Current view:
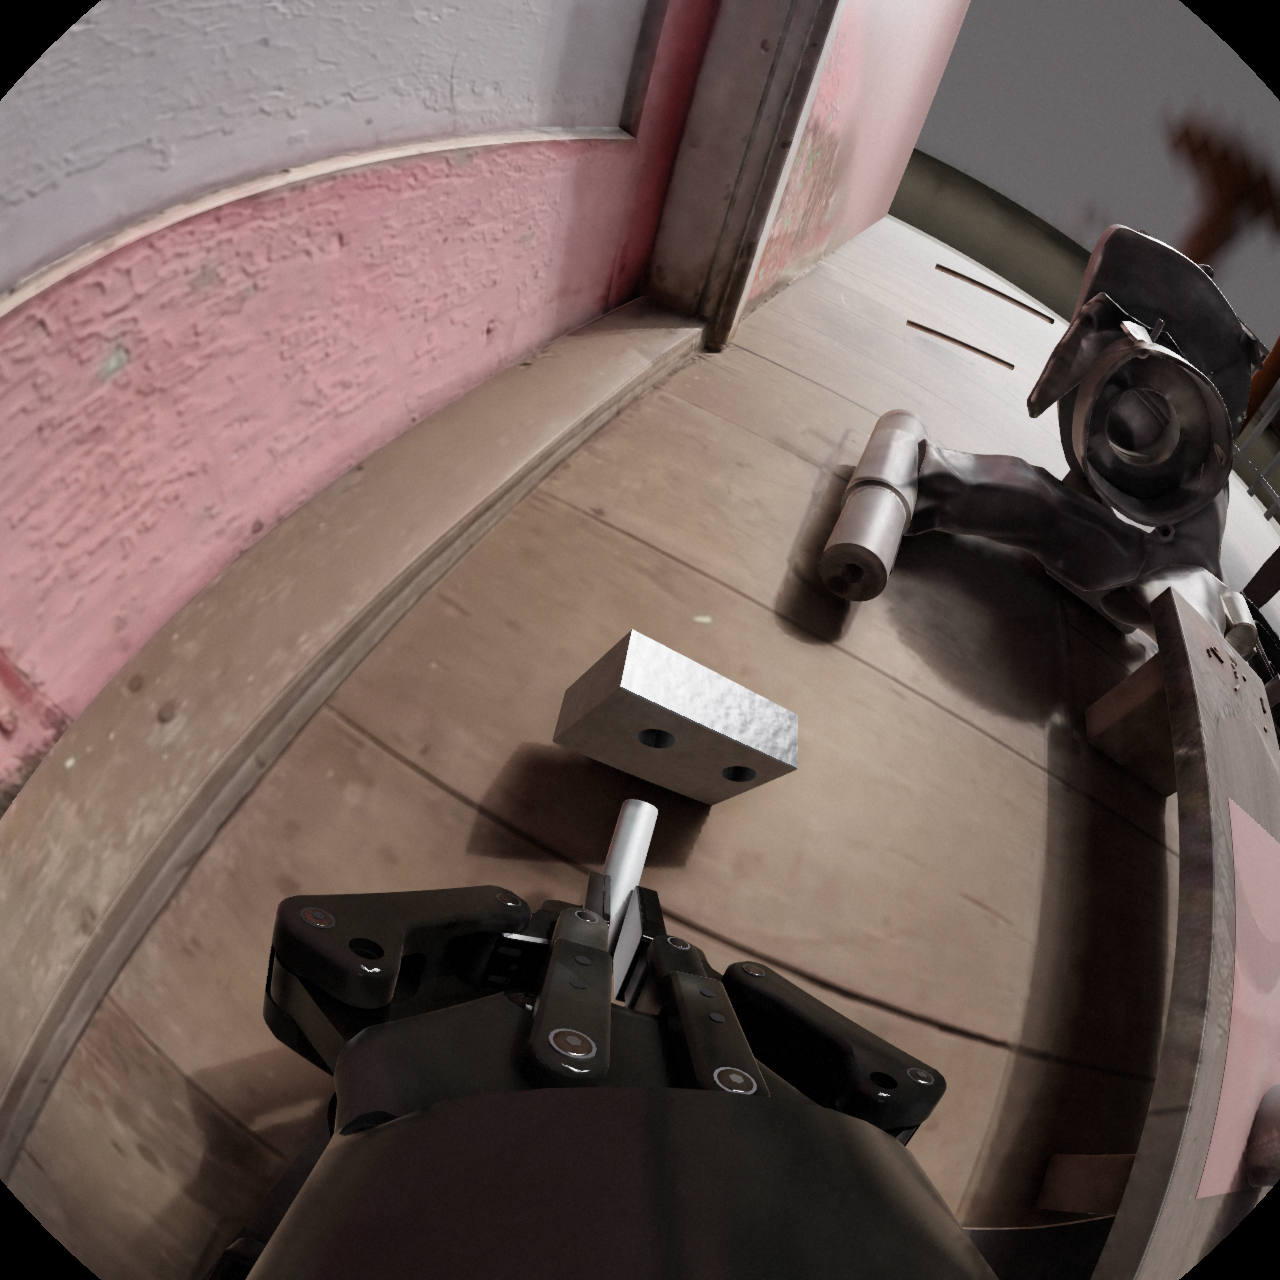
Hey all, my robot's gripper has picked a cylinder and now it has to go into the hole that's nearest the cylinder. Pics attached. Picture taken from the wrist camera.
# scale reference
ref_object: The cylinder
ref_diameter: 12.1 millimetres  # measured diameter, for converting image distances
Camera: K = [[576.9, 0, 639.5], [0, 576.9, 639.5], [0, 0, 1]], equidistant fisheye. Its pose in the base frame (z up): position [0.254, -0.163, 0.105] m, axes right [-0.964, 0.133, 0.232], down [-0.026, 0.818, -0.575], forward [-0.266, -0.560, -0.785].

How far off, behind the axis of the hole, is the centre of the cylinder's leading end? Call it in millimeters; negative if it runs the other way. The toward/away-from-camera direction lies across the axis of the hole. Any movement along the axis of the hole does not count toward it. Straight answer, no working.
0
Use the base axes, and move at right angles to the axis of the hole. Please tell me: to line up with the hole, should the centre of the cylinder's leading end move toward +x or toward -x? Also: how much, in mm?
-x, 2 mm
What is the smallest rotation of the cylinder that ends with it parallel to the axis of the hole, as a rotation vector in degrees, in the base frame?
[1, 0, 6]
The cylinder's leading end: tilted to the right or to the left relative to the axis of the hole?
Right
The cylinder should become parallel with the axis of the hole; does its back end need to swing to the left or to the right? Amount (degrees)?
Right, 6°
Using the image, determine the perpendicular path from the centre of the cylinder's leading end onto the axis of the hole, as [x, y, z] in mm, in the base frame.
[-1.6, 0.5, 0.2]
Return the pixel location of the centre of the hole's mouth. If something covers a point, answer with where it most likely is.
(656, 738)
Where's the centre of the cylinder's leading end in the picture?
(640, 806)
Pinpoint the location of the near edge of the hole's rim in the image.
(657, 729)
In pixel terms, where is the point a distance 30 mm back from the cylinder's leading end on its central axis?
(616, 890)
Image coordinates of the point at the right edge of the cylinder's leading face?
(658, 811)
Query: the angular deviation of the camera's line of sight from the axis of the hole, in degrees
62°
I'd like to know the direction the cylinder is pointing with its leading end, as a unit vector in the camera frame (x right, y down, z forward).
[0.25, -0.76, 0.60]
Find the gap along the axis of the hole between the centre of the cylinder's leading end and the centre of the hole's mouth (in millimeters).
27 mm
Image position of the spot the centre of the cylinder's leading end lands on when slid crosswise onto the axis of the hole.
(645, 807)
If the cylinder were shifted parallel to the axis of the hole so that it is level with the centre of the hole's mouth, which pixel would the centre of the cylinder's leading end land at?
(651, 738)
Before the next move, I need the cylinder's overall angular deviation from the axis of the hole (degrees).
6°
